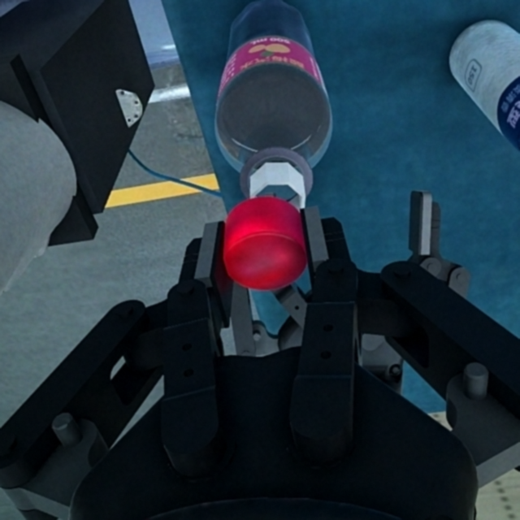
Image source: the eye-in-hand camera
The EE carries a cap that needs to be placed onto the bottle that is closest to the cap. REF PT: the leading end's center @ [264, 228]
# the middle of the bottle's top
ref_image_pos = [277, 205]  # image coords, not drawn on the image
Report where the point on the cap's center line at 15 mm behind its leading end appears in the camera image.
[265, 255]
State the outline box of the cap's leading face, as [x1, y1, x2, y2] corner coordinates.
[225, 196, 304, 257]
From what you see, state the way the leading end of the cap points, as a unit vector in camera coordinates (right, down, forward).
[-0.01, -0.68, 0.73]
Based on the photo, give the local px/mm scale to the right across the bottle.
2.4
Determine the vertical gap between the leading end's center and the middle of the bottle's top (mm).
23.1 mm
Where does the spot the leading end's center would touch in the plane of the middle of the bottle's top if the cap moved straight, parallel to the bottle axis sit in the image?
[264, 195]
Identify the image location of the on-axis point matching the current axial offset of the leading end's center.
[279, 238]
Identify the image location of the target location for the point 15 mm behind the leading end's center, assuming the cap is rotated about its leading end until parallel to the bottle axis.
[264, 253]
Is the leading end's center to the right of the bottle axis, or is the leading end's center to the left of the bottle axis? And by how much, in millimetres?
Left, 5.4 mm
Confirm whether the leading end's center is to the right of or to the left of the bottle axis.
Left
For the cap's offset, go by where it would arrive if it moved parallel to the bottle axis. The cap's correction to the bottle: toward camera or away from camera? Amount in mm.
Away from camera, 4.9 mm.
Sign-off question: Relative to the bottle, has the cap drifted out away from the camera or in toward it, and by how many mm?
In toward the camera, 4.9 mm
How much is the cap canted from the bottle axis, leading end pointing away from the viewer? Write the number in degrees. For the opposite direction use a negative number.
-4
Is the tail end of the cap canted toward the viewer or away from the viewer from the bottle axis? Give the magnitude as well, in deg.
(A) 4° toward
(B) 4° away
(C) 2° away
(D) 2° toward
B
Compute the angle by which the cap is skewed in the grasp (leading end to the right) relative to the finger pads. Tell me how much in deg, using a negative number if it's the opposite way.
1
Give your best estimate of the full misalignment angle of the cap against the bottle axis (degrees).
4°
